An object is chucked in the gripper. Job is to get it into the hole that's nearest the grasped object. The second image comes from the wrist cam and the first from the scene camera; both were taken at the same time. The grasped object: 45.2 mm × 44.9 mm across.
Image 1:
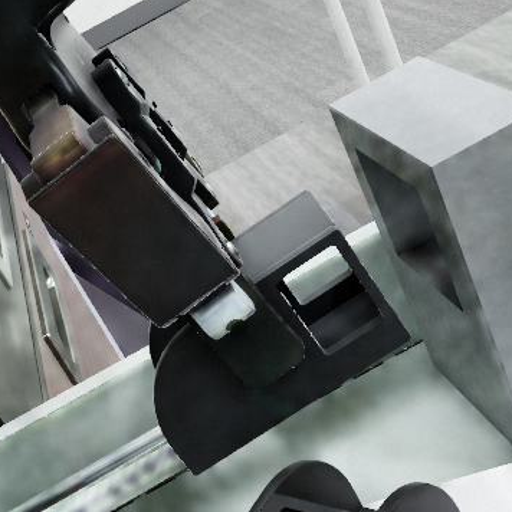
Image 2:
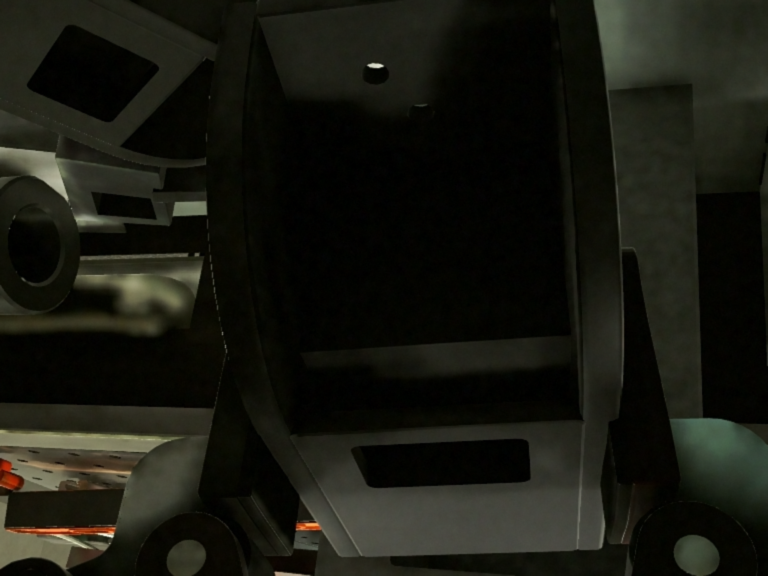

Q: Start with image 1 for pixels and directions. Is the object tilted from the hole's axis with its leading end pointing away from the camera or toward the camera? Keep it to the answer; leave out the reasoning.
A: Toward

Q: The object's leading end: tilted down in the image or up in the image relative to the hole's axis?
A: Up

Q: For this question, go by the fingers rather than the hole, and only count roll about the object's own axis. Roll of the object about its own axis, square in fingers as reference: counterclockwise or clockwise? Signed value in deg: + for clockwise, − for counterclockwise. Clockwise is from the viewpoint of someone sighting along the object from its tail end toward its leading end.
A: -1

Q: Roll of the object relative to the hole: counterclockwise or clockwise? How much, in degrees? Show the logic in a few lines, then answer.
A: Across its leading end, its midline runs from [321, 205] to [392, 310]
Matched to the hole, that would run from [323, 208] to [390, 306]
So it's rolled about 7° counterclockwise
=> Counterclockwise, 7 deg

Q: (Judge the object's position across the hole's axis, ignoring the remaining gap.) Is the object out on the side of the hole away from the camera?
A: No

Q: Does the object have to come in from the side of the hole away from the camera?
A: No

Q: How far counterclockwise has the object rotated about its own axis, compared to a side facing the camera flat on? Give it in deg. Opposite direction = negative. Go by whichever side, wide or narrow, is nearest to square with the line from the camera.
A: -25
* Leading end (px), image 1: [358, 259]
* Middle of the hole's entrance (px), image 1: [406, 226]
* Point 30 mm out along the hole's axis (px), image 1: [327, 270]
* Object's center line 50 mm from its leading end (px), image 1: [231, 342]
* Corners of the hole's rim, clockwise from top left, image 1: [353, 146], [417, 189], [464, 312], [397, 256]
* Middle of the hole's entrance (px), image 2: [514, 451]
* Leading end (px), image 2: [464, 431]
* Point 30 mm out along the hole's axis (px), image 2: [488, 408]
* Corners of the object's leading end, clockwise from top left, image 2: [348, 332], [576, 318], [603, 551], [338, 559]
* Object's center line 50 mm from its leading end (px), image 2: [433, 281]
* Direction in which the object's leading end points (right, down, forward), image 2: [0.16, 0.54, 0.82]
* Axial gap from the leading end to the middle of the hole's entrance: 20.7 mm
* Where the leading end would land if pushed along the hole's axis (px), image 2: [484, 458]
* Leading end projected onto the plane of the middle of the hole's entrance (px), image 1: [413, 228]

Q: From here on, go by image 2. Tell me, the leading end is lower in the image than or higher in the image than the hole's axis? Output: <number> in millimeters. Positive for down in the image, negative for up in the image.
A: 1.1

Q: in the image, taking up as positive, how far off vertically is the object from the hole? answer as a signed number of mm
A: -1.1 mm
